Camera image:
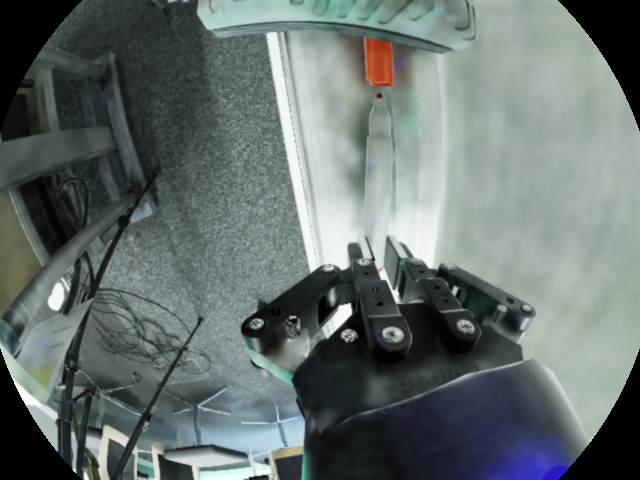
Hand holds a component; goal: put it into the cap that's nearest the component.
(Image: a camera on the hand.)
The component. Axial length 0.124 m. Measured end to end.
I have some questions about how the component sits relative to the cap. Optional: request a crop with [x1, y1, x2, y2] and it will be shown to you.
[330, 60, 430, 160]
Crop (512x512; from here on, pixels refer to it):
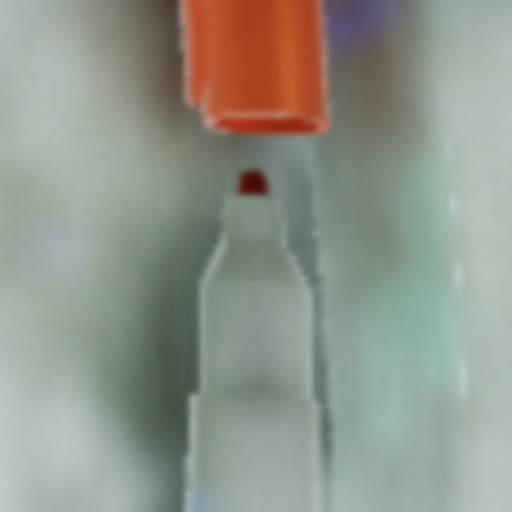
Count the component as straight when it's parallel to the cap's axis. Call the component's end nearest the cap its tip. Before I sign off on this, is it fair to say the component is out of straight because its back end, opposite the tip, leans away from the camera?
No
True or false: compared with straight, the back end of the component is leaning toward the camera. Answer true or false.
true
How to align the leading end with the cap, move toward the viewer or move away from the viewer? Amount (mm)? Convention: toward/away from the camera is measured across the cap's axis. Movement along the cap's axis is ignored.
Can't tell exactly from this view: probably between 9.0 mm toward and 7.0 mm away. I'd look again from closer, or from another side.
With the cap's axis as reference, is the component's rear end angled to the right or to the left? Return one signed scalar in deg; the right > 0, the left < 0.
-0.2
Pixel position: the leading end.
[252, 171]
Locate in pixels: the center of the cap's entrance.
[266, 124]
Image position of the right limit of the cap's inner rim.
[322, 126]
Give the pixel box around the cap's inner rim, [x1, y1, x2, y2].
[211, 115, 321, 133]
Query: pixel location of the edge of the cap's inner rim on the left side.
[210, 123]
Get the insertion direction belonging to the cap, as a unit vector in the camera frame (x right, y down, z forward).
[-0.04, -0.88, -0.47]
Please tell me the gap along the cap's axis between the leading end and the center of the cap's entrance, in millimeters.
6.8 mm
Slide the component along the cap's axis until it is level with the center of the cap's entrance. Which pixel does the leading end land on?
[251, 120]
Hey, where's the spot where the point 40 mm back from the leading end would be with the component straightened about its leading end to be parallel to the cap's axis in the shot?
[254, 475]
